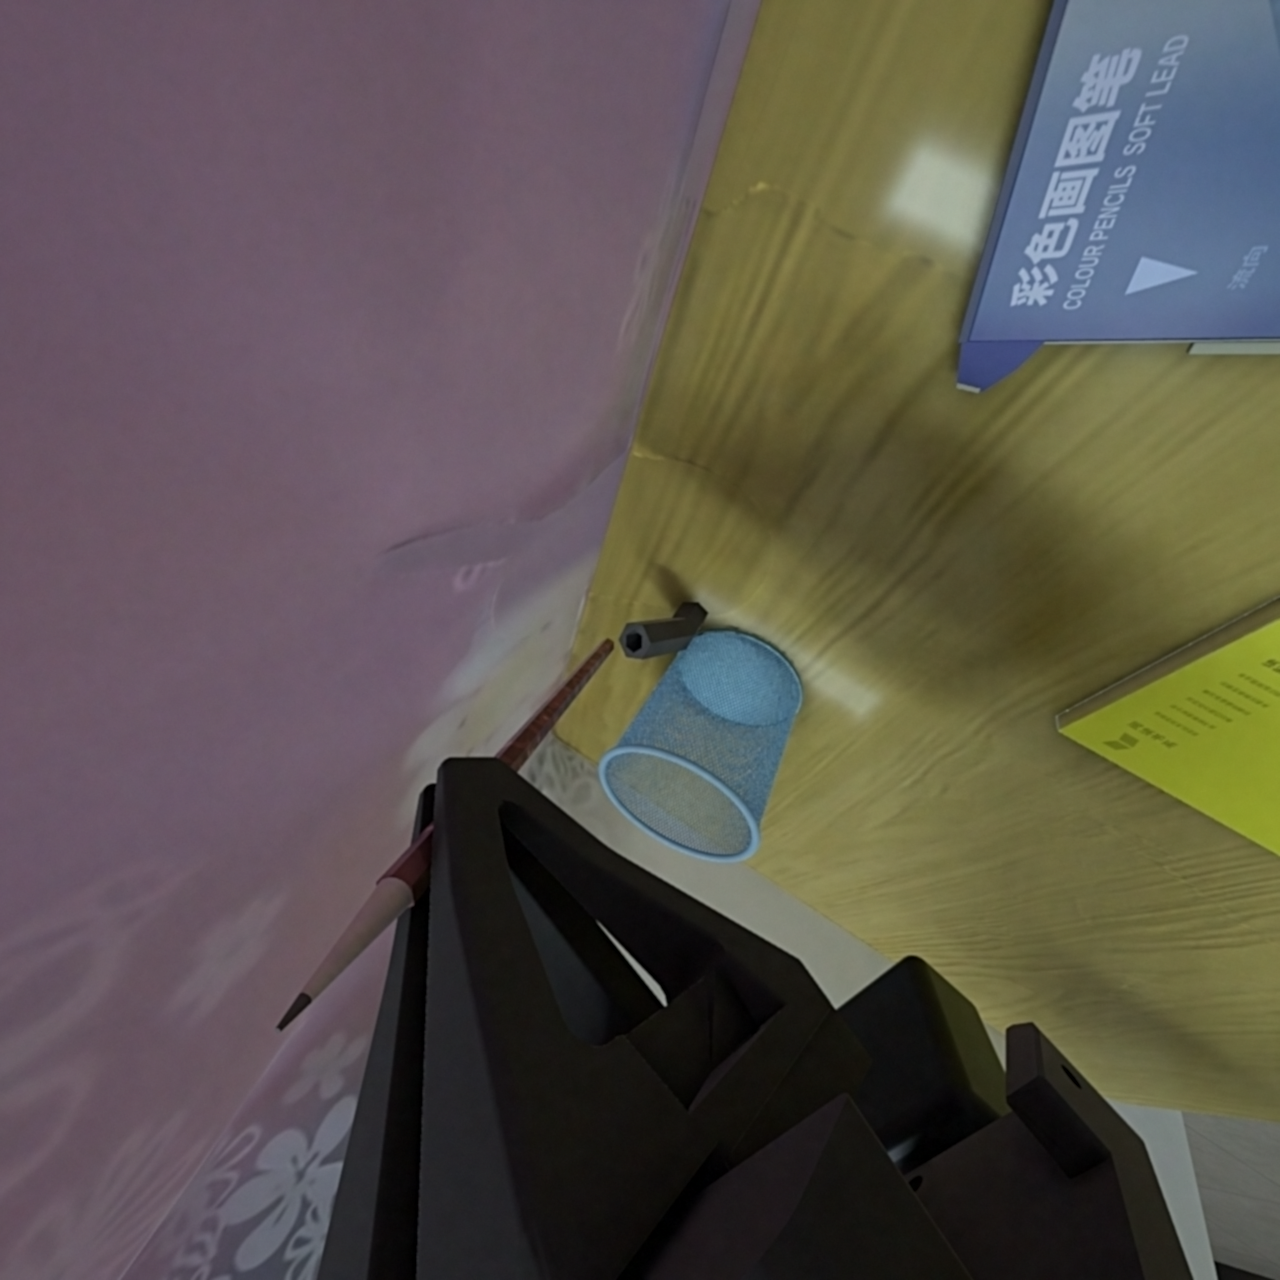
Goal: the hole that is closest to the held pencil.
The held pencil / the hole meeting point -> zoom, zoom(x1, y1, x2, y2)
zoom(550, 560, 690, 700)
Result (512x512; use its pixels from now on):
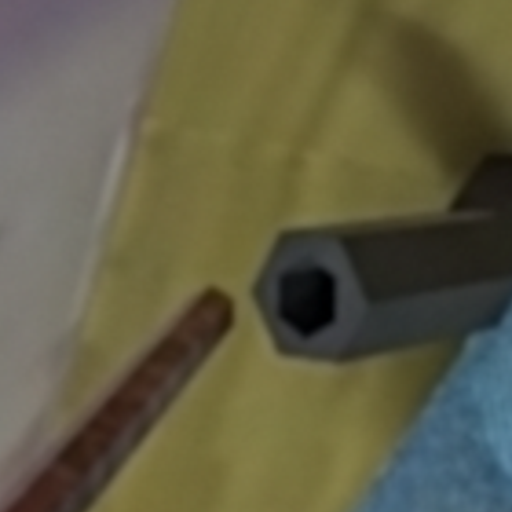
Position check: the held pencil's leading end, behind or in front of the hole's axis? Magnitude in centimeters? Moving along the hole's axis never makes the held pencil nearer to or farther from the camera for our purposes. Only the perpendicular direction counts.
0.3 cm behind
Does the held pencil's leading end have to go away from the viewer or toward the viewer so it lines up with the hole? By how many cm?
0.3 cm toward
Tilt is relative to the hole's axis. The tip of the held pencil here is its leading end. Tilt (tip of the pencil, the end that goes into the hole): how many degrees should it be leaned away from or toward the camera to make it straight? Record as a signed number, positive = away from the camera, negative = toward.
-26°
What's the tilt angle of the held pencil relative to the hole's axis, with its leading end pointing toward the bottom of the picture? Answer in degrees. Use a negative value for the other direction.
-12
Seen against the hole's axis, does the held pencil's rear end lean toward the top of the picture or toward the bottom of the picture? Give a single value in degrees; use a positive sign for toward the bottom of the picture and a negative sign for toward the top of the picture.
+12
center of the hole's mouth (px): (307, 297)
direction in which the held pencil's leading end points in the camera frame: [0.15, -0.24, 0.96]
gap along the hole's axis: 1.7 cm
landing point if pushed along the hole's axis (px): (291, 296)
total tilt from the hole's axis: 28°
